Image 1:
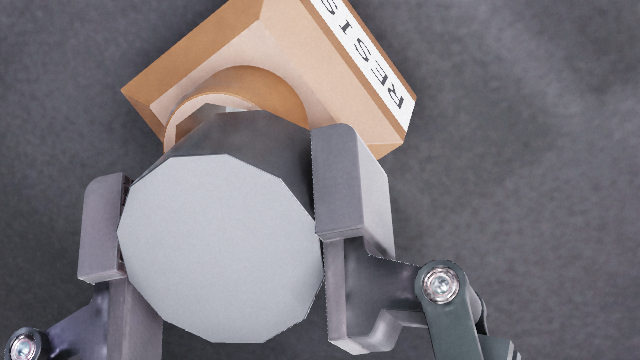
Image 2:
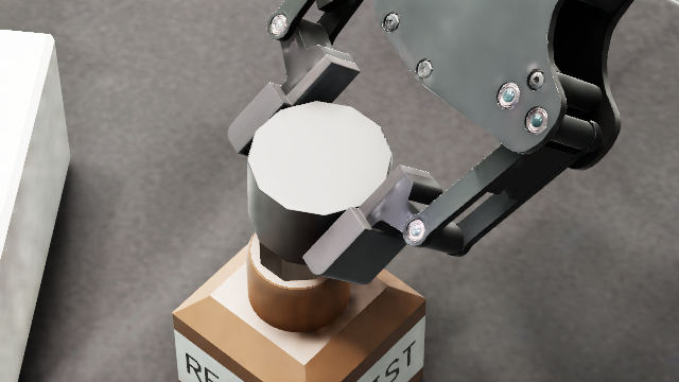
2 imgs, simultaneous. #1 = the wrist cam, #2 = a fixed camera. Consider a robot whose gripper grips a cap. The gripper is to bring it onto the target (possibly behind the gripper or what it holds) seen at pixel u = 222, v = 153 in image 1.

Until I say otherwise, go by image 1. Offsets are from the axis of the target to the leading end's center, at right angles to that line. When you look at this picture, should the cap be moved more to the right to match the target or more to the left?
left
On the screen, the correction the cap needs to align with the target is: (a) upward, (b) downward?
(a) upward
